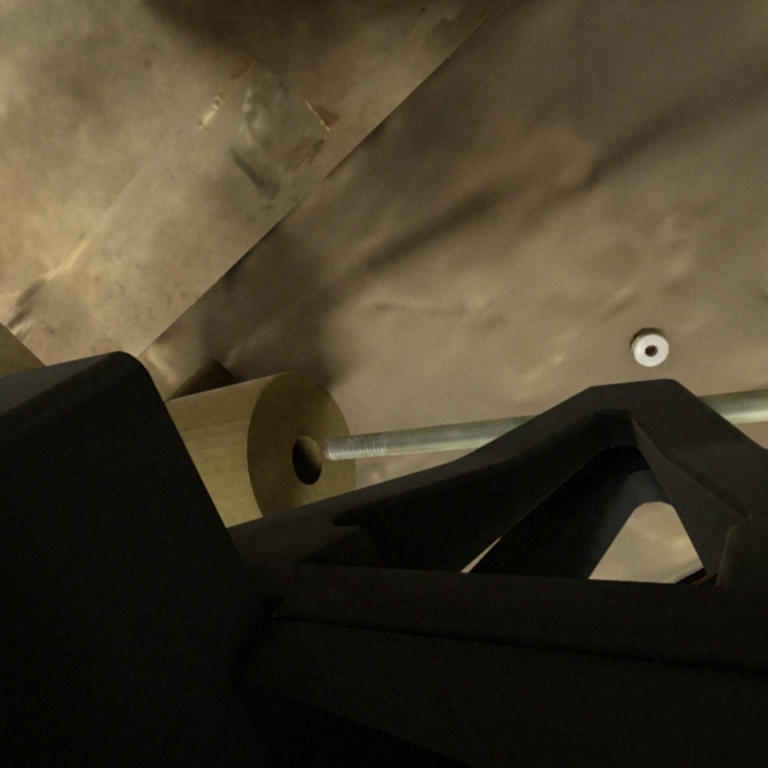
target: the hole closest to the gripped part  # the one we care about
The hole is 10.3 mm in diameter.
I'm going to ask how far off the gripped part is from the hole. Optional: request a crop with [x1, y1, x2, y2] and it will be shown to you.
[260, 400, 410, 550]
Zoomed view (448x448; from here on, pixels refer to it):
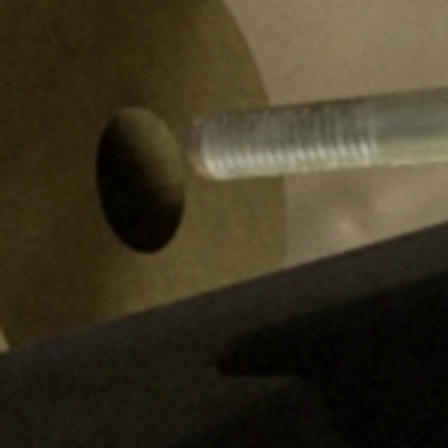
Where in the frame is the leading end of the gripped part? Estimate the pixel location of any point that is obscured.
(188, 149)
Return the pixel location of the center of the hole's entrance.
(142, 179)
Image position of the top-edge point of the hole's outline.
(131, 106)
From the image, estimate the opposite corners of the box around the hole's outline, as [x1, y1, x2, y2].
[96, 107, 185, 253]
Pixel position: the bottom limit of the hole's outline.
(152, 253)
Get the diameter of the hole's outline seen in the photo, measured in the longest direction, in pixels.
148 px
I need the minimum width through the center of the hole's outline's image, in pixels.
87 px
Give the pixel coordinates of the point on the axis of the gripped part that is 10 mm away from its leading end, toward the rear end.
(311, 136)
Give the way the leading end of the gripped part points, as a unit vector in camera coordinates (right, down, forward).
[-0.86, 0.13, 0.49]
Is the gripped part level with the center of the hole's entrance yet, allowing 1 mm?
no
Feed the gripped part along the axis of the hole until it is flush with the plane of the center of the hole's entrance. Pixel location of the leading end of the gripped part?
(142, 156)
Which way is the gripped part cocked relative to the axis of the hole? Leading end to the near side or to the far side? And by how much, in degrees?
0 degrees
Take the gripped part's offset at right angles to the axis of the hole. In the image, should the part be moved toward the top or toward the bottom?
Bottom
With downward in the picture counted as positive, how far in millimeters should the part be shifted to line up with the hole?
+1.6 mm
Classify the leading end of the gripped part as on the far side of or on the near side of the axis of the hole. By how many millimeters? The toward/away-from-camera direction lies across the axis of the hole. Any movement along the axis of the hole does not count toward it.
far side, 0.5 mm
